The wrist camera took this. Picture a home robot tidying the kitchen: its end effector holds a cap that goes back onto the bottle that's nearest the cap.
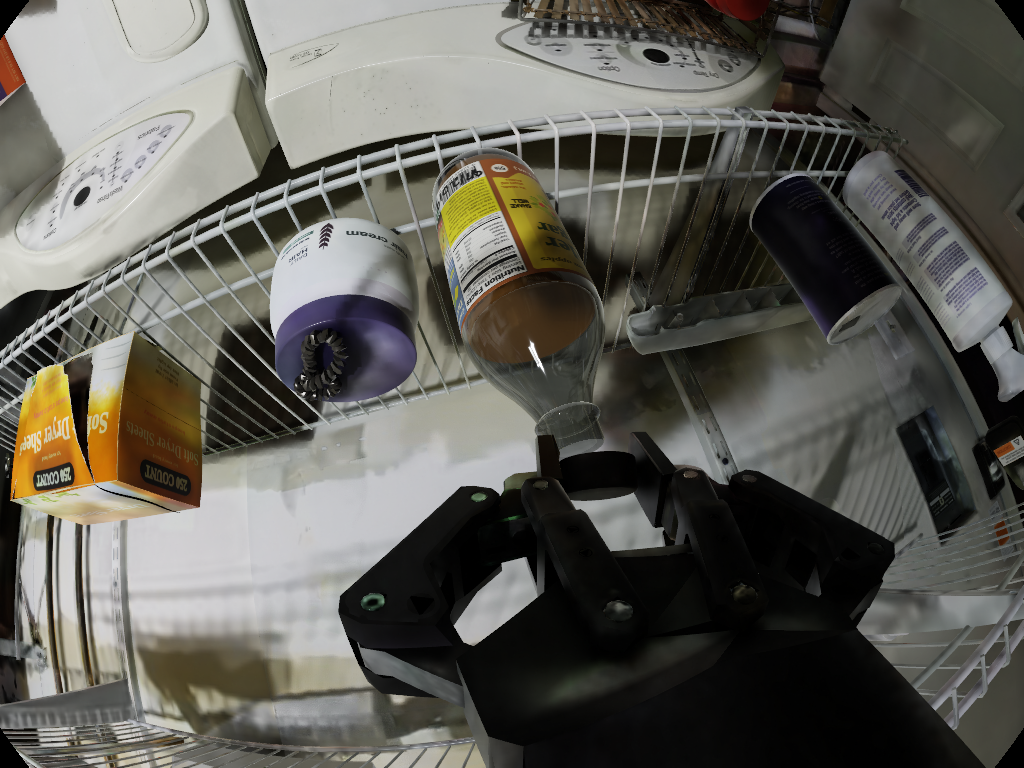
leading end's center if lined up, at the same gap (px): (584, 473)
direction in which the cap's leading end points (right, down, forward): [-0.02, -0.91, 0.42]

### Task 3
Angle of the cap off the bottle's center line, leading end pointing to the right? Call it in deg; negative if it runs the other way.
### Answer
+13
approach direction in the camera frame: [-0.24, -0.85, 0.47]

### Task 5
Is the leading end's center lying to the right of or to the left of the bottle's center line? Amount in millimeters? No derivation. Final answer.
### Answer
5.8 mm right

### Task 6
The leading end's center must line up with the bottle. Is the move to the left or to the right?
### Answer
left

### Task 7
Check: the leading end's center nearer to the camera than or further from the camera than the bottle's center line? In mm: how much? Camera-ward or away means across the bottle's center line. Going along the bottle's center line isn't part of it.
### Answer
11.2 mm nearer

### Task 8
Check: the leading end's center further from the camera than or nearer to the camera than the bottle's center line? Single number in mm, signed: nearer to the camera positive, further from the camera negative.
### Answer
+11.2
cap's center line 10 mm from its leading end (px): (598, 487)
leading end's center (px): (596, 461)
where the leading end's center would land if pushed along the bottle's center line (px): (588, 438)
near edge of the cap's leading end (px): (593, 451)

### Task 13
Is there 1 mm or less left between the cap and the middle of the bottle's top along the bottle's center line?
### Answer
no
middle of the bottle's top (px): (577, 451)
